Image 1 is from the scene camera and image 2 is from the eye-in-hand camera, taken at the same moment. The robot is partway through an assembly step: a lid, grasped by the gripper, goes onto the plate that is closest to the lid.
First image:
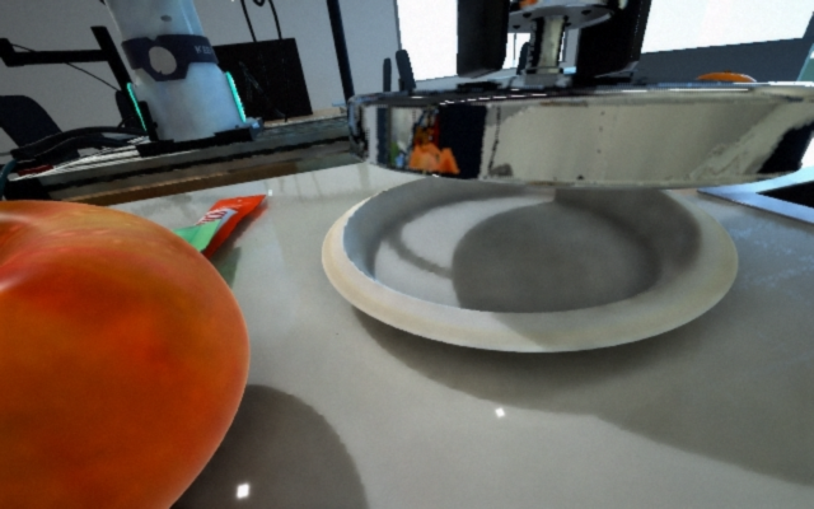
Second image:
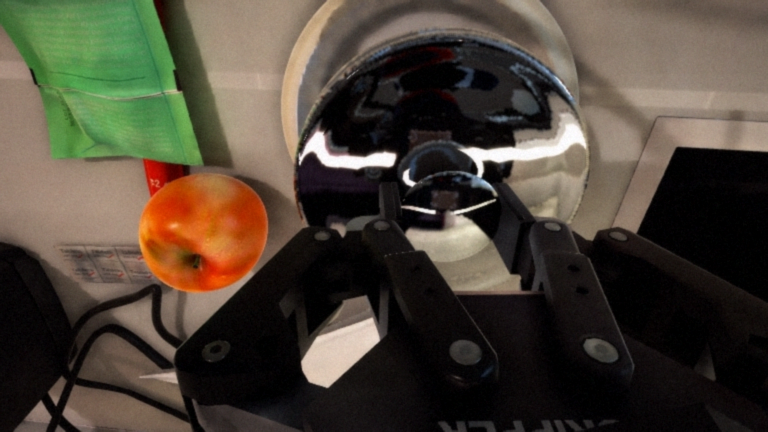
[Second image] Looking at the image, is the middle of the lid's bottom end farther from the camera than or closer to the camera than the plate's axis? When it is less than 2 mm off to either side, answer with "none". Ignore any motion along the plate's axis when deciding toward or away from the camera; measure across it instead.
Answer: farther
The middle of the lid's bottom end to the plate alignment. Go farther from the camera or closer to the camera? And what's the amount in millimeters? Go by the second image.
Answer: 10.8 mm closer
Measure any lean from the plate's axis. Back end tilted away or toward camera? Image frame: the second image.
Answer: toward
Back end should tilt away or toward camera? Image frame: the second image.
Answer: away
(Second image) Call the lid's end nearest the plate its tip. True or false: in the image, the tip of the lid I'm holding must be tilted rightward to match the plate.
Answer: True
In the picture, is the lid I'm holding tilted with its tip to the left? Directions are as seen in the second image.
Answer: Yes
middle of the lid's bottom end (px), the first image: [530, 147]
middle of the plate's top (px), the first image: [499, 212]
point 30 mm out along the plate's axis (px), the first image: [502, 140]
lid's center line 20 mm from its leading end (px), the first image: [539, 85]
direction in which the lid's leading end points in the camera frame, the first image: [0.02, 0.90, 0.44]
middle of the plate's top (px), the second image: [425, 132]
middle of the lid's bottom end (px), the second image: [436, 176]
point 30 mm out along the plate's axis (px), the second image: [425, 157]
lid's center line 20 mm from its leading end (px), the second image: [442, 196]
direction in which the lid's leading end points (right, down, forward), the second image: [-0.01, -0.51, 0.86]
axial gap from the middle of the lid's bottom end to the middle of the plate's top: 28.4 mm
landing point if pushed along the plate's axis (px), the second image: [435, 151]
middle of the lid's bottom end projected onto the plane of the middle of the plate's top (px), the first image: [524, 219]
